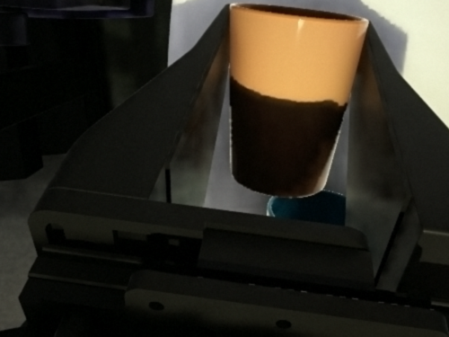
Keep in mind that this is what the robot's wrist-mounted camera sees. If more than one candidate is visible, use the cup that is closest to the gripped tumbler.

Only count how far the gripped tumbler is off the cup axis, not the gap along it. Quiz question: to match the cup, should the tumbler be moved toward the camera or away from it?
Away from it

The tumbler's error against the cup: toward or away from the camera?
Toward

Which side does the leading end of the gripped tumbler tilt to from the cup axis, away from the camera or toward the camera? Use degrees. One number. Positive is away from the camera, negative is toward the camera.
-1

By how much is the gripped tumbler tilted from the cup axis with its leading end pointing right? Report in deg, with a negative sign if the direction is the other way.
1
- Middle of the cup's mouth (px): (322, 212)
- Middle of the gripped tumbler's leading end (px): (277, 177)
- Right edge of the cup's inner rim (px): (374, 222)
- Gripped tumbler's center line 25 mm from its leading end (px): (287, 101)
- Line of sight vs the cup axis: 64 degrees
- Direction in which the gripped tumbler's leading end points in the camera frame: [-0.11, 0.97, 0.20]
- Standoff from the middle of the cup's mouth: 21.0 mm
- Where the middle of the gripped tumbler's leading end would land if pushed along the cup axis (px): (269, 237)
